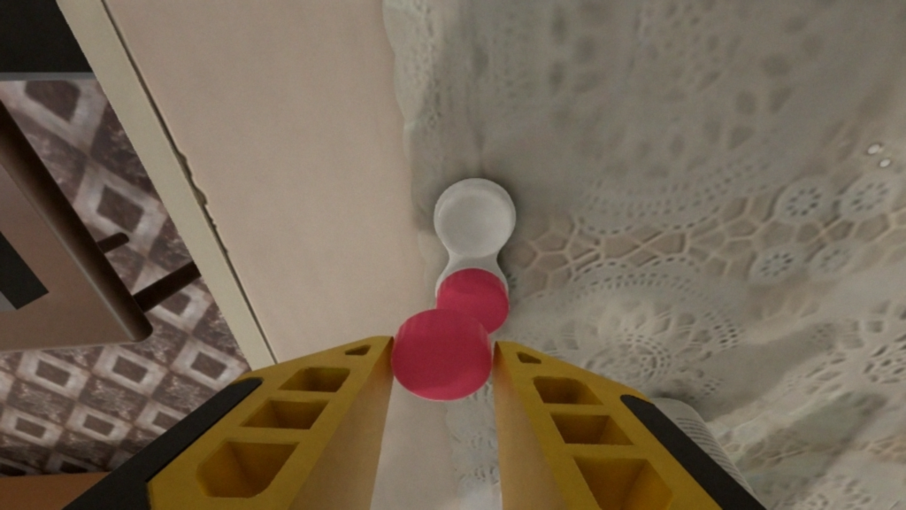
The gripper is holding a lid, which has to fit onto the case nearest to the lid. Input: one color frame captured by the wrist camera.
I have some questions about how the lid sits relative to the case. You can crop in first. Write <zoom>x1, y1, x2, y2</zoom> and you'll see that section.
<zoom>270, 70, 620, 420</zoom>
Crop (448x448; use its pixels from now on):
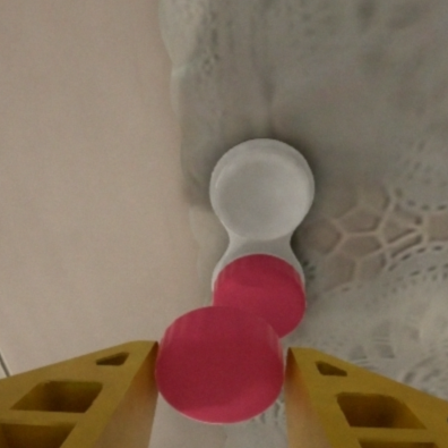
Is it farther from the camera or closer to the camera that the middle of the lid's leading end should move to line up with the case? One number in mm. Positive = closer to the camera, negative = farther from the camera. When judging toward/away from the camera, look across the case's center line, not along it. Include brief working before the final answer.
Leading end at (221, 354), case at (262, 199)
Gap along the axis ≈ 34.7 mm
Pushed straight on, it lands at (225, 272)
Its miss has a component of 72.0 px farther from the camera
Scale that way ≈ 3.06 px/mm
Offset = 72.0 / 3.06 = 23.5 mm
Final answer: +23.5
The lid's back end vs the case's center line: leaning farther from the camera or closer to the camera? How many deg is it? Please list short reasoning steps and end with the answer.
Leading end at (221, 354)
10 mm back along its center line: (218, 388)
If it were straight, that would be at (219, 388)
The difference has a component of 0.1 px closer to the camera
At about 3.41 px/mm, that's 0.1 / 3.41 = 0.0 mm
Its back end leans asin(0.0 / 10) = 0° that way
Final answer: 0°
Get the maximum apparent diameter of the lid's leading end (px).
124
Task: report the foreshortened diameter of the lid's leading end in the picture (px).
94
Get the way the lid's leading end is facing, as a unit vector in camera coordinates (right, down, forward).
[0.02, -0.47, 0.88]
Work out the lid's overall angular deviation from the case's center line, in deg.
0
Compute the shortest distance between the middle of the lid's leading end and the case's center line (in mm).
25.9
